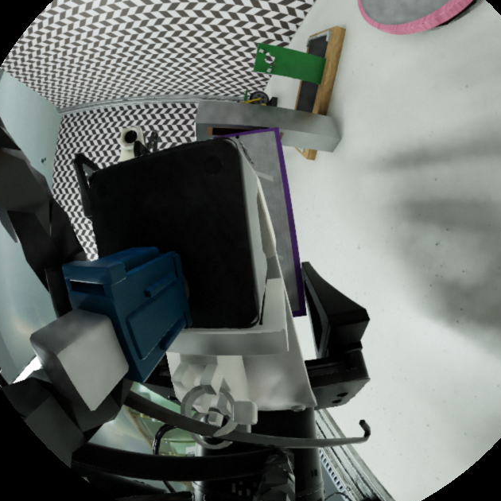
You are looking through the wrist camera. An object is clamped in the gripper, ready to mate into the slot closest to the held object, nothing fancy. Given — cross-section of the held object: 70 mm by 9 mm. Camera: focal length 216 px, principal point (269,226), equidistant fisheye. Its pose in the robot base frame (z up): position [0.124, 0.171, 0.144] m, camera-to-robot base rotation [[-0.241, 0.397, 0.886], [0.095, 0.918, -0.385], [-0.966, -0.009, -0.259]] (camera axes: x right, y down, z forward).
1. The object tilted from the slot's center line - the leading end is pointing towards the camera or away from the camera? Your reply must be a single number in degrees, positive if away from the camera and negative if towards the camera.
-5
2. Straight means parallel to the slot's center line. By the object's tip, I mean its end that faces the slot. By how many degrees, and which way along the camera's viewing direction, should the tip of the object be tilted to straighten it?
5° away from the camera
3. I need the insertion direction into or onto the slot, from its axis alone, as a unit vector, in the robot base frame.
[0.00, -1.00, 0.00]
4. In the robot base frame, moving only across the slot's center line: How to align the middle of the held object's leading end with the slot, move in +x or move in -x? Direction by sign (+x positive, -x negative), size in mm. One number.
2
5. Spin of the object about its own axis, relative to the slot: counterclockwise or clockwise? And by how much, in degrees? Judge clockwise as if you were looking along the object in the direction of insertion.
18° counterclockwise
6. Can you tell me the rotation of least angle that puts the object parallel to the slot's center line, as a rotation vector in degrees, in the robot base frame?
[2, 0, 5]
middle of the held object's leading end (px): (245,134)
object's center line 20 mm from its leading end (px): (246,148)
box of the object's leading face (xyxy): [212, 126, 278, 142]
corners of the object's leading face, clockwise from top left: (212,137), (278,126), (278,132), (214,142)
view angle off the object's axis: 47°
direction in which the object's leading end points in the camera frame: [-0.11, -0.95, 0.30]
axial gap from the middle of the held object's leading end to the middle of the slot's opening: 4 mm
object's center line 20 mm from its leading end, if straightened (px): (246,147)
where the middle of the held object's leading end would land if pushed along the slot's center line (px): (245,131)
